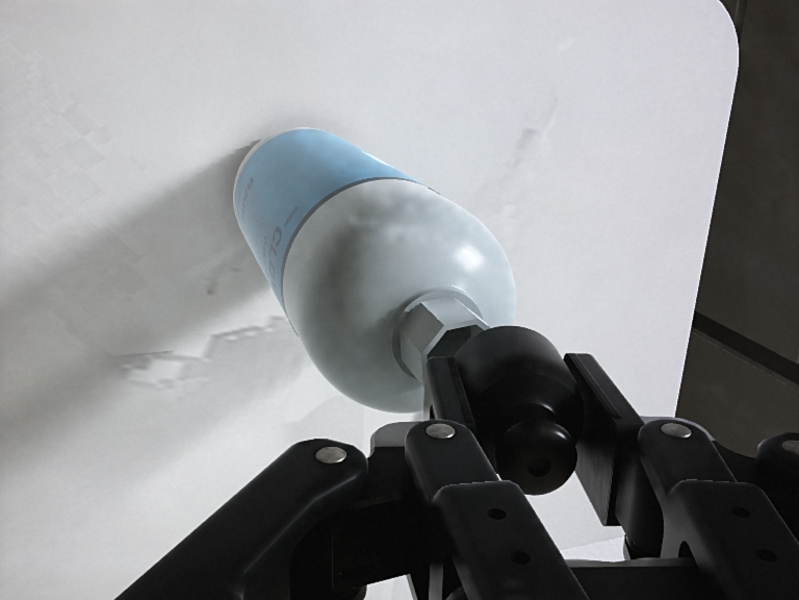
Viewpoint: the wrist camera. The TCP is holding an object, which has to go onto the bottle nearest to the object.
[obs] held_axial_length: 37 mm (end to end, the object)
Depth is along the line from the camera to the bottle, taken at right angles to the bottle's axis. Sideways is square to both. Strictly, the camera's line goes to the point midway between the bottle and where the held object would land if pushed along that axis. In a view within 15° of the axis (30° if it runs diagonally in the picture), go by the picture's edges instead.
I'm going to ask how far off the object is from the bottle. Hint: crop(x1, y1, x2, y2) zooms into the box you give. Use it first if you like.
crop(290, 110, 670, 490)
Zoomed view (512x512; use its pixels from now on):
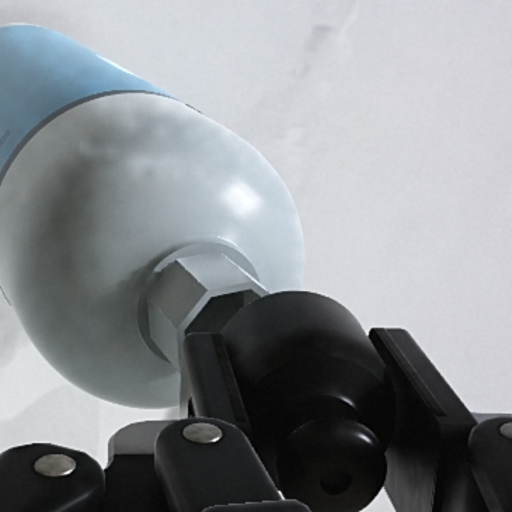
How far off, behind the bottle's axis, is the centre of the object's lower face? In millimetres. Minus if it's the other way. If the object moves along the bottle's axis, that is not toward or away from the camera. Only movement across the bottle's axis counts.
5
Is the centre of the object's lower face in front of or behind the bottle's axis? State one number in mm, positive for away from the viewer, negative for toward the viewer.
5
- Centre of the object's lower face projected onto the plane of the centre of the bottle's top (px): [266, 340]
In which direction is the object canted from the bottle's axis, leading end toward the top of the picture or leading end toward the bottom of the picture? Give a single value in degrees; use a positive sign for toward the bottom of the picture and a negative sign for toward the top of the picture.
-12
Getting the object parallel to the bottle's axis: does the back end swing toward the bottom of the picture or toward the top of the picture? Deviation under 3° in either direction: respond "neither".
Up
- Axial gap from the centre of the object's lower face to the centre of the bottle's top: 9 mm
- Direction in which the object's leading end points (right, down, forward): [-0.05, -0.36, 0.93]
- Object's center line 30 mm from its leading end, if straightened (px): [379, 448]
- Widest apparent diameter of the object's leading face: 160 px
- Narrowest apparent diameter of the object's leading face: 141 px
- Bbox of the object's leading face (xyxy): [209, 287, 367, 430]
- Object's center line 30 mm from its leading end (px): [325, 455]
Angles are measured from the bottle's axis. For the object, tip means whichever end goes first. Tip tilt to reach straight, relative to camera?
10° toward the camera.
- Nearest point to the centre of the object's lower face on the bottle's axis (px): [253, 360]
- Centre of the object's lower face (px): [288, 361]
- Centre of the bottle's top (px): [233, 339]
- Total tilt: 16°
